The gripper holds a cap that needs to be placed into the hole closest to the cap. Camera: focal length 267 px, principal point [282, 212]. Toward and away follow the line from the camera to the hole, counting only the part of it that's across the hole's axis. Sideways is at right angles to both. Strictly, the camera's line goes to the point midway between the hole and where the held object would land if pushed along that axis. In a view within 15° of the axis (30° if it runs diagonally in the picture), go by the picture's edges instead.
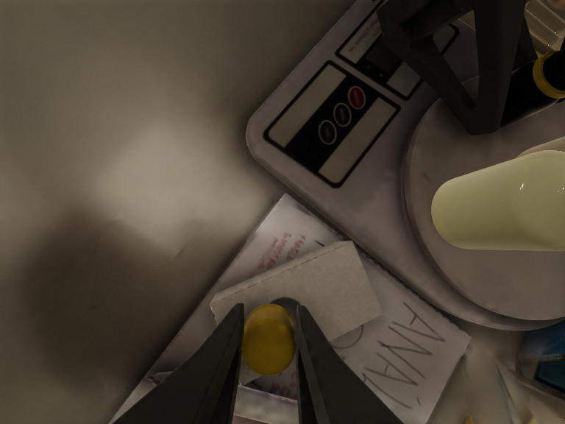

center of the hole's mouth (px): [284, 322]
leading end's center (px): [269, 330]
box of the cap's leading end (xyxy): [243, 303, 295, 358]
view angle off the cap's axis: 17 degrees
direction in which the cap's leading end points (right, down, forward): [-0.02, 0.12, 0.99]
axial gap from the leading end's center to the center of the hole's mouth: 13.6 mm
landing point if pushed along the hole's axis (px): [267, 321]
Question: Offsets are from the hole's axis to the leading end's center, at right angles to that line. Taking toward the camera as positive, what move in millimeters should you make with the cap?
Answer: -3.8 mm
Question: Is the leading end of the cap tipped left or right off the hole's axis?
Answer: right
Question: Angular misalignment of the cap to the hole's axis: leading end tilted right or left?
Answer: right
